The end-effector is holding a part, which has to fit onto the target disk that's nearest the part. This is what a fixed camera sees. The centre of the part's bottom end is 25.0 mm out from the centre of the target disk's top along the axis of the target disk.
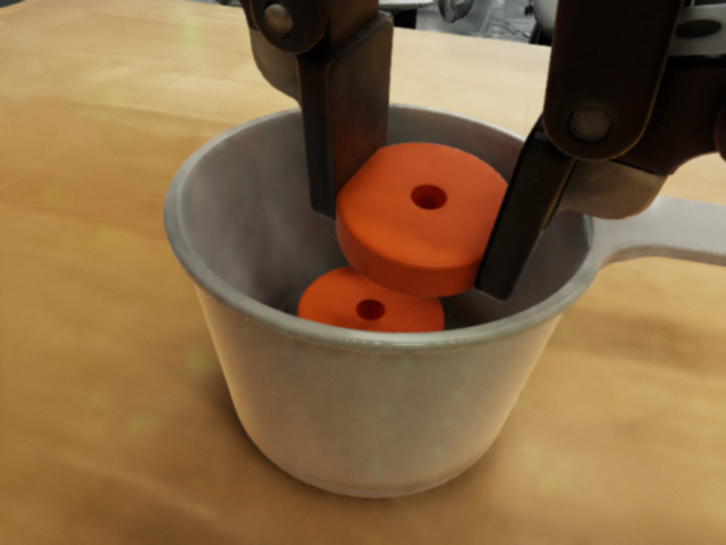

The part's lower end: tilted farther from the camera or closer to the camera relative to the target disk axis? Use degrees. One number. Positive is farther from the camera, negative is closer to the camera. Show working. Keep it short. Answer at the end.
If it were straight, the part would be seen about 55° from end-on
It's seen about 44° from end-on
Its back end leans 55 - 44 = 11° closer to the camera, so its lower end points farther from the camera
So: 11
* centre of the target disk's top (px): (371, 309)
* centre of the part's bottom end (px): (420, 230)
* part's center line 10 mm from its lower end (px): (426, 197)
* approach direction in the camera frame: [-0.04, 0.76, 0.65]
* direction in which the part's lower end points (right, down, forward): [-0.03, 0.62, 0.78]
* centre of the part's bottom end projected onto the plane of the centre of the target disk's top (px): (409, 312)
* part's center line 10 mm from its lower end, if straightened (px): (426, 191)
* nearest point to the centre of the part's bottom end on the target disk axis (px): (377, 228)
